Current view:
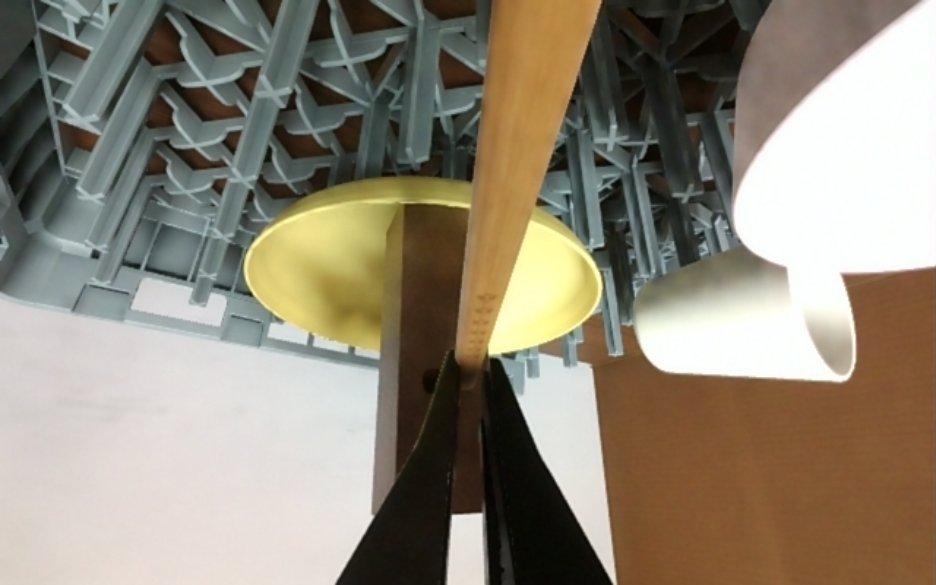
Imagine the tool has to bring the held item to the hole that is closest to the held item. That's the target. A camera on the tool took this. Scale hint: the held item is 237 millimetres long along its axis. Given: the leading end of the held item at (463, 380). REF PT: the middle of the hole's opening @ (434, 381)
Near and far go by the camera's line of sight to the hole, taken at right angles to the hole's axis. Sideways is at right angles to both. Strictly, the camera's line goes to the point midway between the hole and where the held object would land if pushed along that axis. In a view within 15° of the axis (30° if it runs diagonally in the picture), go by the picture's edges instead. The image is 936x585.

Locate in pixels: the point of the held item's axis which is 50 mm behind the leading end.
(475, 326)
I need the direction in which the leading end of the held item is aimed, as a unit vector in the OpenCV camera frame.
[-0.06, 0.42, 0.91]
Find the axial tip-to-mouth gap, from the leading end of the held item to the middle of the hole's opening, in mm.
17.6 mm
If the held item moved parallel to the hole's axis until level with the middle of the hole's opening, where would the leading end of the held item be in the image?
(444, 391)
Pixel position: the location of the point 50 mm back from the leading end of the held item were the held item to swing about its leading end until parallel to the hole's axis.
(552, 330)
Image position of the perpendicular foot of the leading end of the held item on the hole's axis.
(453, 369)
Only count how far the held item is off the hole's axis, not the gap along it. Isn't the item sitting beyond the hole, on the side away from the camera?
Yes
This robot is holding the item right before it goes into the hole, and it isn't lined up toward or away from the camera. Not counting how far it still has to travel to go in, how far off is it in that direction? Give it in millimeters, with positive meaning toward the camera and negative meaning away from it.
-1.4 mm
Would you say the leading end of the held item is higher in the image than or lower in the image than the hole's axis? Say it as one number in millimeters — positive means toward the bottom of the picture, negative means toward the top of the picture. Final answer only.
4.8
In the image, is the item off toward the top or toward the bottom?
Bottom
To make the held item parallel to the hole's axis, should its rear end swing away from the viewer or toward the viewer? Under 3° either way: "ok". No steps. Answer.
Away
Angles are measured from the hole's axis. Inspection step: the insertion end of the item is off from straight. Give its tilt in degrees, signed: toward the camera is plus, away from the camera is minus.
-18°
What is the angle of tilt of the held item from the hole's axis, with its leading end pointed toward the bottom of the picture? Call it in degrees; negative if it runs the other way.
11
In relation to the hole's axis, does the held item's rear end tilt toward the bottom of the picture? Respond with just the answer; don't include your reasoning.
No
